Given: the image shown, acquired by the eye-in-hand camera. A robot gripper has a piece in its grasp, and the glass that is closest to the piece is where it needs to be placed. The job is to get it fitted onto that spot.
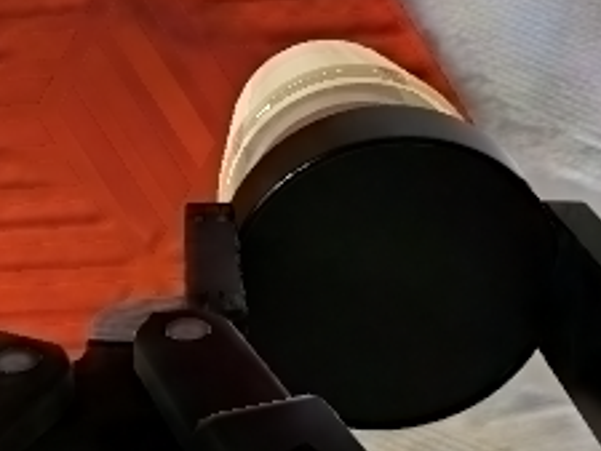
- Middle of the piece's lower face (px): (377, 253)
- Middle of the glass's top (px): (360, 219)
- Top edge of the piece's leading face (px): (390, 103)
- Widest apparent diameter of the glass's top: 279 px
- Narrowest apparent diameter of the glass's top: 265 px
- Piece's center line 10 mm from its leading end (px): (389, 286)
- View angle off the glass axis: 13°
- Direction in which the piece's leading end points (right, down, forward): [-0.03, -0.41, 0.91]
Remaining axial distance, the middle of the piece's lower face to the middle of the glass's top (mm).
Unclear from nearly end-on: roughly 0 to 12 mm. A look from the side would settle it.
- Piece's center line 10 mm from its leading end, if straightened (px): (384, 270)
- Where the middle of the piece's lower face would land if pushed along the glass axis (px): (371, 239)
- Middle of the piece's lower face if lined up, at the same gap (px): (366, 233)
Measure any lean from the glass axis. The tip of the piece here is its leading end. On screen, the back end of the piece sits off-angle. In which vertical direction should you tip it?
Up
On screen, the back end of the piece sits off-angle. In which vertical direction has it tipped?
Down
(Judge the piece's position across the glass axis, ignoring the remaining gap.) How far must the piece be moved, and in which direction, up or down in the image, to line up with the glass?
3.2 mm up
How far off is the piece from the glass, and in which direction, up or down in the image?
3.2 mm down
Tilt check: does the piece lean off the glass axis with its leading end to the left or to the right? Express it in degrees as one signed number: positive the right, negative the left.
-5
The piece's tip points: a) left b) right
a
